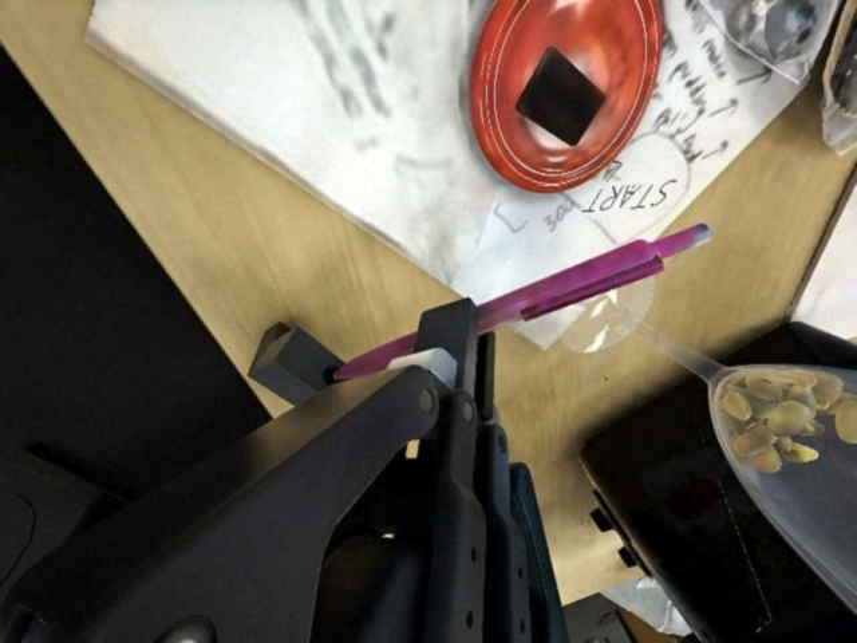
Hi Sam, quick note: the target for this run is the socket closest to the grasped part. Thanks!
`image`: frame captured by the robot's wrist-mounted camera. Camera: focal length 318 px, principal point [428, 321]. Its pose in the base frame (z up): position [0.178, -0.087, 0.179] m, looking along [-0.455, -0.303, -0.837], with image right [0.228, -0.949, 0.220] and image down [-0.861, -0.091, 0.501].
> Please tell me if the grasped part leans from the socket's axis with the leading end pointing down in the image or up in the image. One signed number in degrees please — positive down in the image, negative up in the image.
0

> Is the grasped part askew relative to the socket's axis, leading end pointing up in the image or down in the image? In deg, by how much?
0°

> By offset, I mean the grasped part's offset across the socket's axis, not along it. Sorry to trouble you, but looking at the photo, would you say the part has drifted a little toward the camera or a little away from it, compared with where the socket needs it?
toward

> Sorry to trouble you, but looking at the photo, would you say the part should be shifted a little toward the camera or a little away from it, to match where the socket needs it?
away

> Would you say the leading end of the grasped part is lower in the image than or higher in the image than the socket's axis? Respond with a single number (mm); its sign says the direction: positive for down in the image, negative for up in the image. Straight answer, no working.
0.1

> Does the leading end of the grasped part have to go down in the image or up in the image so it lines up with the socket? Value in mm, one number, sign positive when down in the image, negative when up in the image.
-0.1

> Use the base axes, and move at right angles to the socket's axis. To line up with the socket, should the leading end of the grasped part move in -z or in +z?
-z

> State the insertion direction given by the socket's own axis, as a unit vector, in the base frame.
[-0.71, 0.50, -0.49]

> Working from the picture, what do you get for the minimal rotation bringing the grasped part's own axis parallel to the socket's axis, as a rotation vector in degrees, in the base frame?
[-9, -5, 7]

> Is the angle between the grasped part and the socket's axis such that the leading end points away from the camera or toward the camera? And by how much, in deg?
toward, 12°

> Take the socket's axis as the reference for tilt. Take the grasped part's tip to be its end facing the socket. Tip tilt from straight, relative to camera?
12° toward the camera.
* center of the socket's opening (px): [333, 377]
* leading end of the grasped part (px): [335, 376]
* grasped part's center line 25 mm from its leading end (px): [377, 360]
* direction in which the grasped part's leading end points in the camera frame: [-0.85, 0.35, 0.40]
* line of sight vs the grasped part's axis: 48°
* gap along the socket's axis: 12.6 mm
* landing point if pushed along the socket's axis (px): [320, 382]
